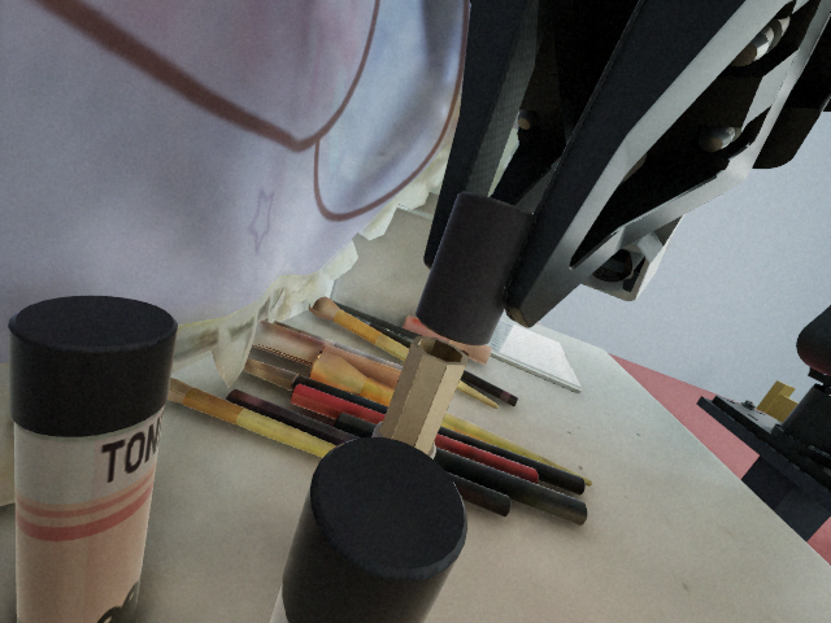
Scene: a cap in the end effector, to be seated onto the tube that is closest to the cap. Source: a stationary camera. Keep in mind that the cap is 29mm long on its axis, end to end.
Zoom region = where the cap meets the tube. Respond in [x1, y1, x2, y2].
[330, 140, 570, 380]
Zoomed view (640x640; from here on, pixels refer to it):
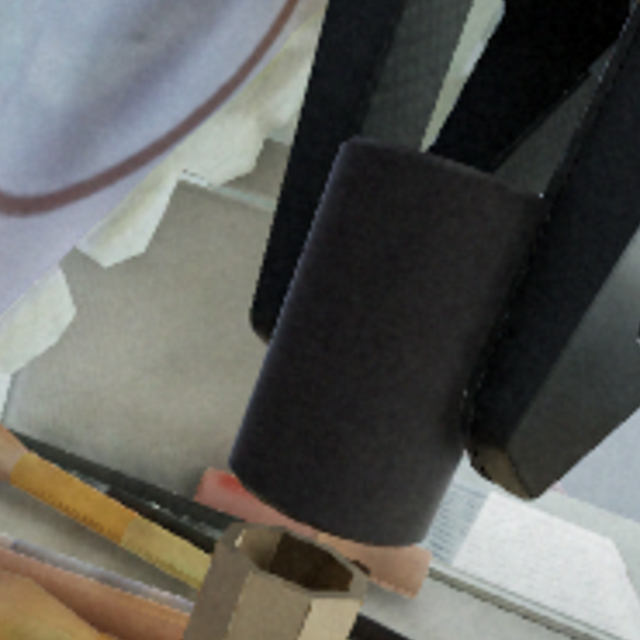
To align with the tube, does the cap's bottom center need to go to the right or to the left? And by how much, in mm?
Left, 0.5 mm
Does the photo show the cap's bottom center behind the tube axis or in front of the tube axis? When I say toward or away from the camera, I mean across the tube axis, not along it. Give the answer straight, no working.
Behind
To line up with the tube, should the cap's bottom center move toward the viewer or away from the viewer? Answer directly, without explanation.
Toward
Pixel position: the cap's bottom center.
(325, 500)
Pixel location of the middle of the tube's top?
(296, 559)
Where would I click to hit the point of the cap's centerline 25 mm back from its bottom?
(435, 223)
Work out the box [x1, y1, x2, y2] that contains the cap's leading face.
[225, 456, 424, 552]
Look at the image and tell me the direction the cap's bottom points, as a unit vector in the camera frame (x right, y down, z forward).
[-0.33, 0.91, 0.27]
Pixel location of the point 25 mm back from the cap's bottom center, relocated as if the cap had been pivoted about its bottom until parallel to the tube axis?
(435, 223)
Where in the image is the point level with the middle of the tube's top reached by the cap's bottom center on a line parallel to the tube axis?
(303, 554)
